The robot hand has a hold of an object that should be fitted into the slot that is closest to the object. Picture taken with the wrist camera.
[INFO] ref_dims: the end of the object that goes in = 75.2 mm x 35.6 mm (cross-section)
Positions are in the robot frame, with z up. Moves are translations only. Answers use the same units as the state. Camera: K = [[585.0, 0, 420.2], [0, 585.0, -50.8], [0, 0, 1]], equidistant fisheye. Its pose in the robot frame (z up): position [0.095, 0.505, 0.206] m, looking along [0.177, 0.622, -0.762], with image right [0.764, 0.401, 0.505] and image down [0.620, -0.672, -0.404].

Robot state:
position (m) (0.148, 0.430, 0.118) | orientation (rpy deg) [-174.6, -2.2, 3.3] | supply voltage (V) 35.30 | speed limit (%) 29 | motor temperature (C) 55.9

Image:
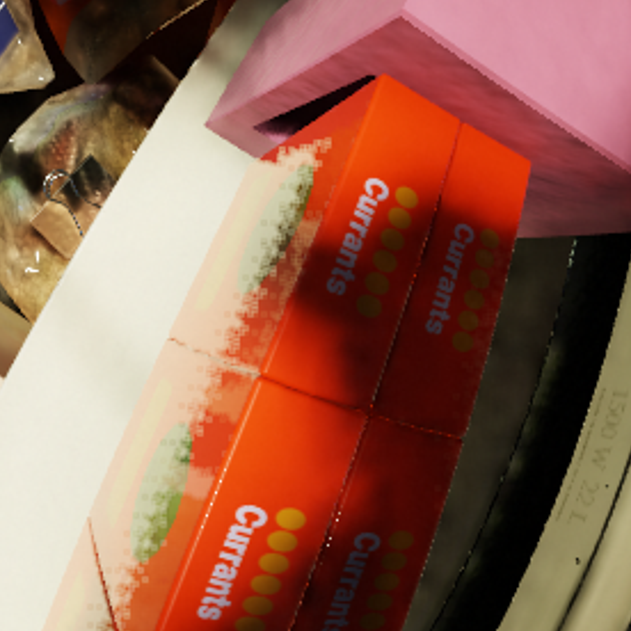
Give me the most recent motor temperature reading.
55.9 C
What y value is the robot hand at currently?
0.430 m
